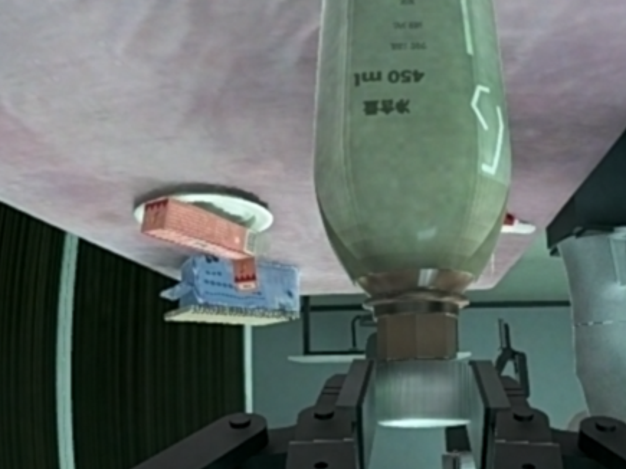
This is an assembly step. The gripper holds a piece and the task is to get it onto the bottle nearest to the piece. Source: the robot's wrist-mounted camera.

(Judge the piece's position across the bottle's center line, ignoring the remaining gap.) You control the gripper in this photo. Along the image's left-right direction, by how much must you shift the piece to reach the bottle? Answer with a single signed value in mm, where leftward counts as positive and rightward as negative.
+2 mm
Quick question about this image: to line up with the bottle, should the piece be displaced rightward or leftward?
It should be displaced leftward.
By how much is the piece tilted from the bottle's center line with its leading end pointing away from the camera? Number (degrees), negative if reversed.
9
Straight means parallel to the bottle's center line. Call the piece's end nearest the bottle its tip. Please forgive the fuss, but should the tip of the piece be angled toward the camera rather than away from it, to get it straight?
Yes
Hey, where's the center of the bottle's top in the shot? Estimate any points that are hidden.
[417, 359]
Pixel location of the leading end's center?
[423, 368]
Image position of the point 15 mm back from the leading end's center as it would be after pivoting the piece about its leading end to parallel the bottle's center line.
[424, 419]
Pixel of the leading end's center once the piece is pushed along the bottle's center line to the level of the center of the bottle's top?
[423, 359]
